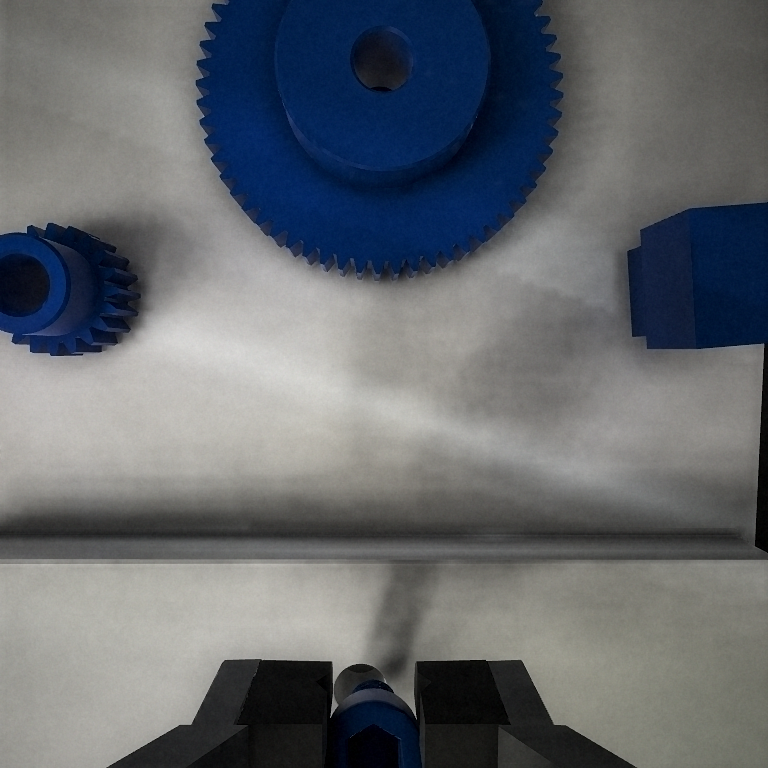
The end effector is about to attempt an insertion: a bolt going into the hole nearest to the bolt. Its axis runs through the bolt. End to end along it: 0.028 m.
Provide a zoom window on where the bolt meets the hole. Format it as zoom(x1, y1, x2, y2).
zoom(300, 608, 460, 768)
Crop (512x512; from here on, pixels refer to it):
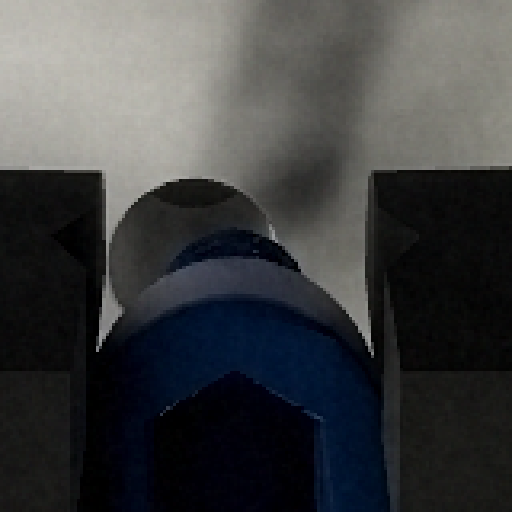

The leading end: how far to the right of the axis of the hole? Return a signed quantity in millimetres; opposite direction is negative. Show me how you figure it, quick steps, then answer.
Leading end at [233, 313], hole at [193, 262]
Gap along the axis ≈ 4.6 mm
Pushed straight in, it lands at [231, 263]
Its miss has a component of 38.1 px to the right
Scale that way ≈ 18.54 px/mm
Offset = 38.1 / 18.54 = 2.1 mm
So: 2.1

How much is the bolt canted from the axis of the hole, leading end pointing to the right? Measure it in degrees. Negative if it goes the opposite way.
1

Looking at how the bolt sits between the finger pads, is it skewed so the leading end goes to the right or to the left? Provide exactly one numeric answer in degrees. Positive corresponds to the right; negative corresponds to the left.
0

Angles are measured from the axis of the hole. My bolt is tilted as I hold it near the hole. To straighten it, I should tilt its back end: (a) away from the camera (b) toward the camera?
a
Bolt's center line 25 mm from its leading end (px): [234, 455]
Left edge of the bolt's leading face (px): [154, 315]
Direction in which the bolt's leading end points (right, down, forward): [-0.02, 0.28, 0.96]
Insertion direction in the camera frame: [-0.03, -0.06, 1.00]
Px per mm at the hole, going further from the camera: 18.0
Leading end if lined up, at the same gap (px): [193, 312]
